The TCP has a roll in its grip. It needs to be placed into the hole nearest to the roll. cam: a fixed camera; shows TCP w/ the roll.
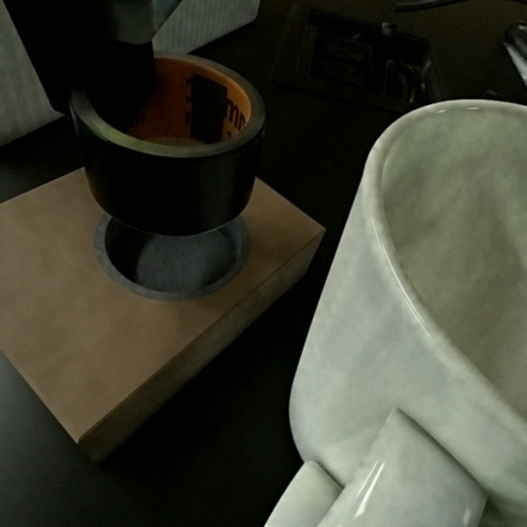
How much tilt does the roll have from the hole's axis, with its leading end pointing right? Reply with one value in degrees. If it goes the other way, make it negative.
-1

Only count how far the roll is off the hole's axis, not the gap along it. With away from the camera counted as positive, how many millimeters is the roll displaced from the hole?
-3.9 mm

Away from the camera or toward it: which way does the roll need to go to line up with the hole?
away

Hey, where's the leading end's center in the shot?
(174, 177)

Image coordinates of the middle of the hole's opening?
(175, 235)

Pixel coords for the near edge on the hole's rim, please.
(175, 292)

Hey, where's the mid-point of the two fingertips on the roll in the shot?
(109, 101)

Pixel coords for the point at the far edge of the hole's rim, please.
(175, 189)

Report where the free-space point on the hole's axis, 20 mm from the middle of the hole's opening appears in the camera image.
(175, 197)

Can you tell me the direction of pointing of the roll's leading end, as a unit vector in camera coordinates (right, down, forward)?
[-0.19, 0.59, 0.79]

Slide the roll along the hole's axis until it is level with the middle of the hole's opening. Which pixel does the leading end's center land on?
(174, 244)
